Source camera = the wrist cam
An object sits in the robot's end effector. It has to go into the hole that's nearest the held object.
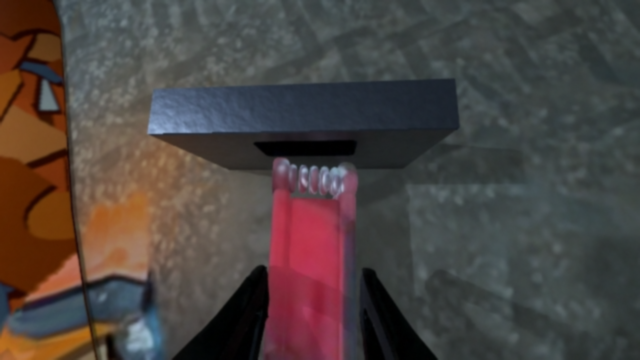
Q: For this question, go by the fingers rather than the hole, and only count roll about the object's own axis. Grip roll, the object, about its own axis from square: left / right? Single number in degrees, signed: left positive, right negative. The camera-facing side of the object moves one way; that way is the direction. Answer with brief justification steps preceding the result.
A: Across its leading end, its midline runs from (274, 157) to (351, 163)
Square in the fingers, that would run from (275, 159) to (353, 161)
So it's rolled about 11° right
So: -11
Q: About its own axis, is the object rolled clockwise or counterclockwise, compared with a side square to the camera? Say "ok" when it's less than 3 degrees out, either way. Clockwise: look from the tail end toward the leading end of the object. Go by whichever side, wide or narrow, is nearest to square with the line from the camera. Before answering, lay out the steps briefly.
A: Across its leading end, its midline runs from (274, 157) to (351, 163)
Square to the camera, that would run from (275, 159) to (353, 161)
So it's rolled about 9° clockwise
So: Clockwise
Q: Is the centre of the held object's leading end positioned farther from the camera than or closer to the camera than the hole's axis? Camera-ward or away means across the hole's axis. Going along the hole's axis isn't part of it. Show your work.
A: Leading end at (314, 160), hole at (307, 149)
Gap along the axis ≈ 1.8 mm
Pushed straight in, it lands at (314, 157)
Its miss has a component of 7.9 px farther from the camera
Scale that way ≈ 0.55 px/mm
Offset = 7.9 / 0.55 = 14.4 mm
So: Farther
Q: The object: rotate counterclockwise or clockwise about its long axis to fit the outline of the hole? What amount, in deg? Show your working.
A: Across its leading end, its midline runs from (274, 157) to (351, 163)
Matched to the hole, that would run from (276, 160) to (353, 160)
So it's rolled about 15° clockwise
So: Counterclockwise, 15 degrees
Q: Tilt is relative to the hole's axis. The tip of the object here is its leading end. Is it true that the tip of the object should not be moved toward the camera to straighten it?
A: No
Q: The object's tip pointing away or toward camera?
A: away
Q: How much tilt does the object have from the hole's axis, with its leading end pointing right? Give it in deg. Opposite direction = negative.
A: 1
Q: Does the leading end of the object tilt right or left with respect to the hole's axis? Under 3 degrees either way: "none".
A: none
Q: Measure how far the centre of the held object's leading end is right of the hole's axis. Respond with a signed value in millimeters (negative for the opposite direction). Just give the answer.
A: 3.7
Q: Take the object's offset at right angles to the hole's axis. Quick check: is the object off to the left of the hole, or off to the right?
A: It's off to the right.
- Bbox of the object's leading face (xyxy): [274, 155, 352, 165]
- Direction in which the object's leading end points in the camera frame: [0.02, -0.98, 0.19]
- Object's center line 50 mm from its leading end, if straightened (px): (313, 259)
